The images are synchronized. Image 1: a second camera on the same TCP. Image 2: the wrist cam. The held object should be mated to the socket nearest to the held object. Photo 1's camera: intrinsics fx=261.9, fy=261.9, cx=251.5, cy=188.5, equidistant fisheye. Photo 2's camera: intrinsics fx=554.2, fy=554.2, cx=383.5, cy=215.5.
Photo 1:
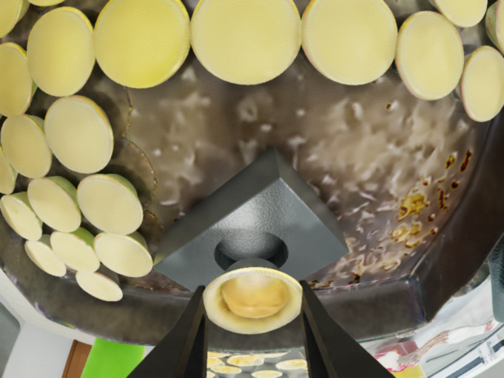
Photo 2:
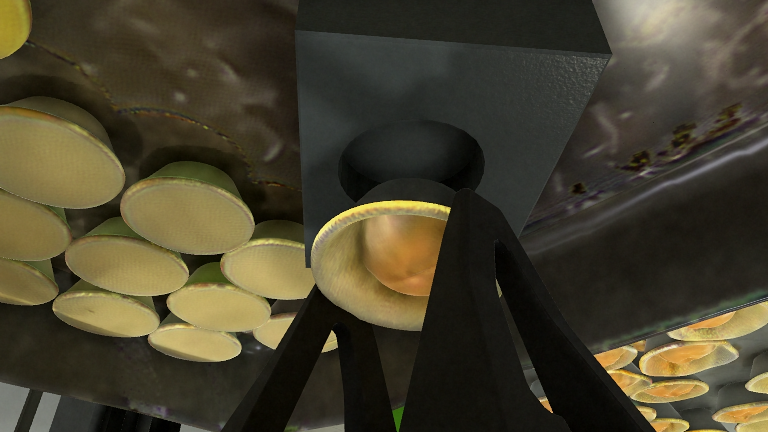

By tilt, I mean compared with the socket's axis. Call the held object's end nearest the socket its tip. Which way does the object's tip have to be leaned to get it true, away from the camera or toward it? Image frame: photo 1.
Toward
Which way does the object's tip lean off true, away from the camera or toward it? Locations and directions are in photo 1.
Away
